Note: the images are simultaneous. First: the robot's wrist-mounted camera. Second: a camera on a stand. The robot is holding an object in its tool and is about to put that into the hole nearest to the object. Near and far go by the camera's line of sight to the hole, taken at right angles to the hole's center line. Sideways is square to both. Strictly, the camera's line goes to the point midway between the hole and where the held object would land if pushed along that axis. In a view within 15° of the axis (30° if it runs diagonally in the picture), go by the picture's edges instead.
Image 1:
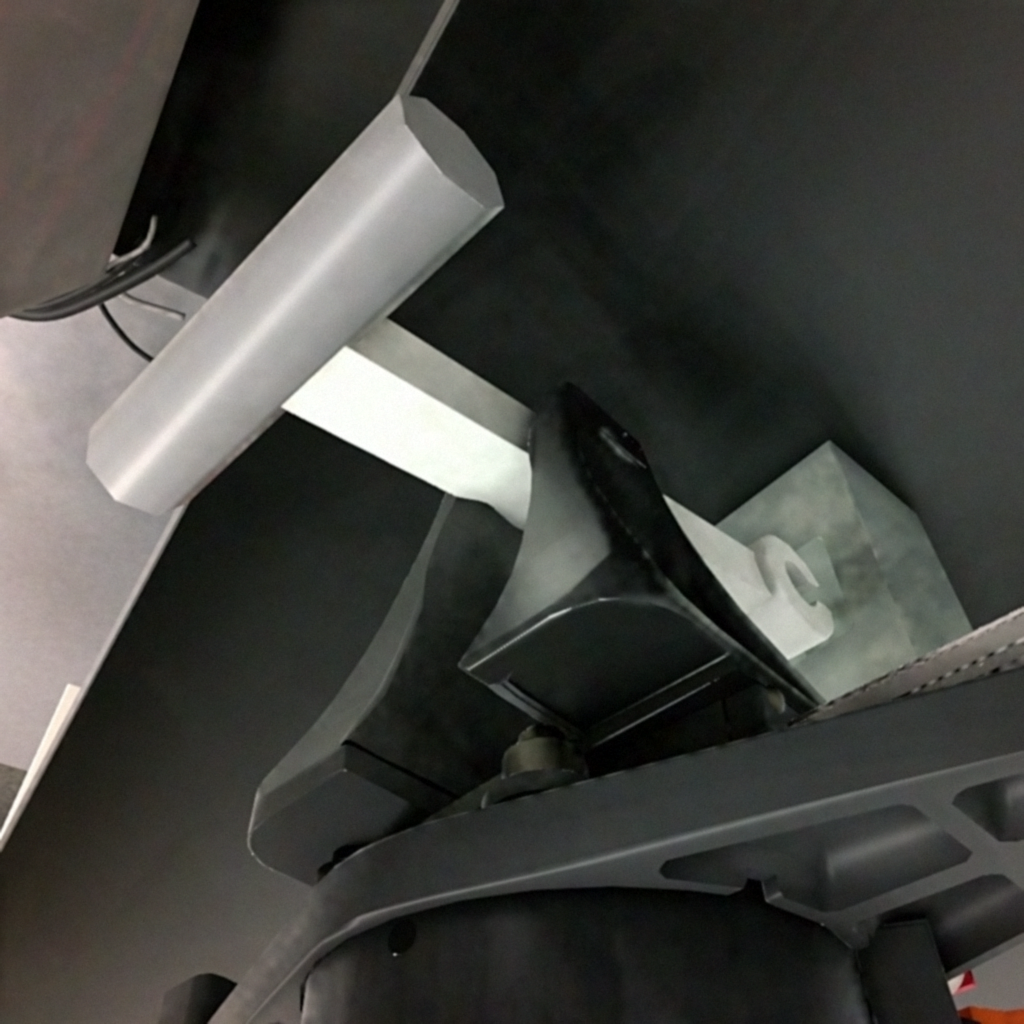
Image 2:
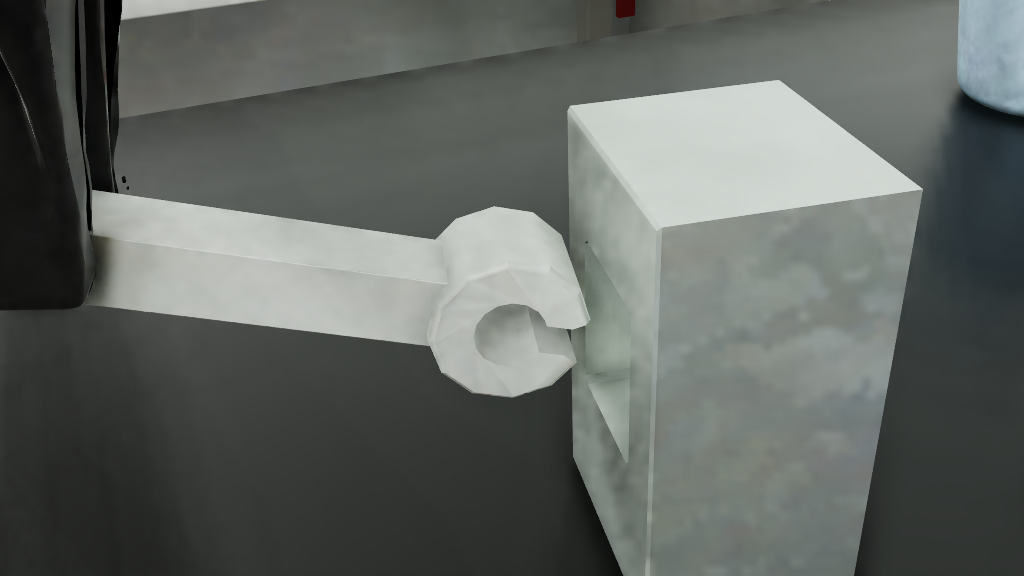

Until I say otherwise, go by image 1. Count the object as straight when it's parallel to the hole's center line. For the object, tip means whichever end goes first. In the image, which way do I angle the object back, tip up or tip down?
Tip down

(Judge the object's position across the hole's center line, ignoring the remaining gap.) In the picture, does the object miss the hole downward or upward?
It misses downward in the picture.

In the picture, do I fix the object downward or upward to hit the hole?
Fix it upward in the picture.

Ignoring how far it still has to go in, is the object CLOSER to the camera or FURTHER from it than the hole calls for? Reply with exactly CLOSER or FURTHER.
CLOSER

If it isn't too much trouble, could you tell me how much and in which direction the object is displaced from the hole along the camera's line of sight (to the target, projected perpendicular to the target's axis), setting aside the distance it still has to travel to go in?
7.9 mm toward the camera

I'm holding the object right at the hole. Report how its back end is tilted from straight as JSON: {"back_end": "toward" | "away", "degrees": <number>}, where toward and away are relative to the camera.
{"back_end": "toward", "degrees": 16}

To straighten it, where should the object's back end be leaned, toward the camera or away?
It should be leaned away from the camera.
